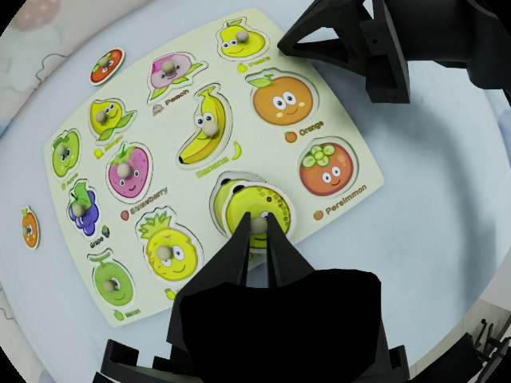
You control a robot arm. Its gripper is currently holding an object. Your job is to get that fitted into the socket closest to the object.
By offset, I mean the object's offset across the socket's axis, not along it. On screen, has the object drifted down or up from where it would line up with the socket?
Down
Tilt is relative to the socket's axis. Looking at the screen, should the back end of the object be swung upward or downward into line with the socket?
upward
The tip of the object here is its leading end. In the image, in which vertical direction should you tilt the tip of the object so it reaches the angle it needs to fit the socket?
Down
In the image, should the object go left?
Yes
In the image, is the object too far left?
No
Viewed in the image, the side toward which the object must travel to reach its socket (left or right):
Left
